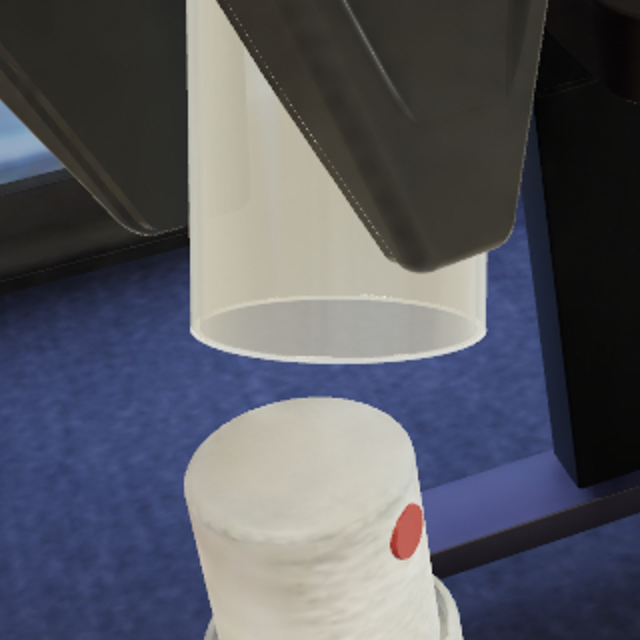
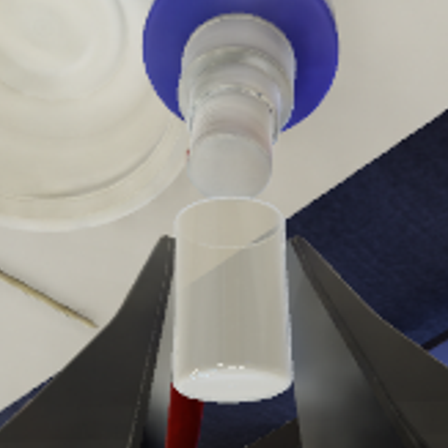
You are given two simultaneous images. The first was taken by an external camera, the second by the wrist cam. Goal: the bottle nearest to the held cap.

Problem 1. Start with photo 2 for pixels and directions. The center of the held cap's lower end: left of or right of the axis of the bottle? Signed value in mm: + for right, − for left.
+0.9
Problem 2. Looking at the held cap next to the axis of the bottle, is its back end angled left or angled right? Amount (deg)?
5° right
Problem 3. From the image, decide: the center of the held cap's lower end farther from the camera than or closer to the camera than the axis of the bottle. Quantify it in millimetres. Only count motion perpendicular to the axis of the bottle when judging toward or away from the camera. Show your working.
Photo 2: leading end at [229, 223], bottle at [229, 171]
Photo 1: leading end at [339, 329], bottle at [297, 460]
Let g be the gap along the axis, d the offset away from photo 2's camera, and s the offset to the right in photo 2
s ≈ 0.9 mm
In photo 2 it looks 10.5 mm out along the axis: 0.58 g + 0.81 d = 10.5
In photo 1 it looks 9.1 mm out along the axis: 0.81 g + 0.44 d + 0.4 s = 9.1
Solving: g = 6.1 mm, d = 8.6 mm
Final answer: 8.6 mm farther
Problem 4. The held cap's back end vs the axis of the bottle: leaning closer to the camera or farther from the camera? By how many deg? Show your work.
If it were straight, the held cap would be seen about 40° from end-on
It's seen about 62° from end-on
Its back end leans 62 - 40 = 22° farther from the camera, so its leading end points closer to the camera
Final answer: 22° farther
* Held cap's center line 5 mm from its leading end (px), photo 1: [339, 263]
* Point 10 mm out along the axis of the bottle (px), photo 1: [275, 349]
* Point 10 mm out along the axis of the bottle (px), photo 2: [226, 202]
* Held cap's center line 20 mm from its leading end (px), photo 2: [231, 316]
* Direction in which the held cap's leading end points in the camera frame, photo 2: [-0.03, -0.88, 0.47]
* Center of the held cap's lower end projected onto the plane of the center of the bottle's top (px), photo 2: [231, 204]
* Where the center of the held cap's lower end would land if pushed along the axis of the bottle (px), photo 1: [350, 395]
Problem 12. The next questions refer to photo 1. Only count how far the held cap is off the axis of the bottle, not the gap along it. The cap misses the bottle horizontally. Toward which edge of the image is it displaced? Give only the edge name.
right
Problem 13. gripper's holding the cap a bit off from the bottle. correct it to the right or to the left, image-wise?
to the left
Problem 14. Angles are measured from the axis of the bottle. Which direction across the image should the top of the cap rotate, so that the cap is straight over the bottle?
Left
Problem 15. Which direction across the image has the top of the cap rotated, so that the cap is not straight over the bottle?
Right
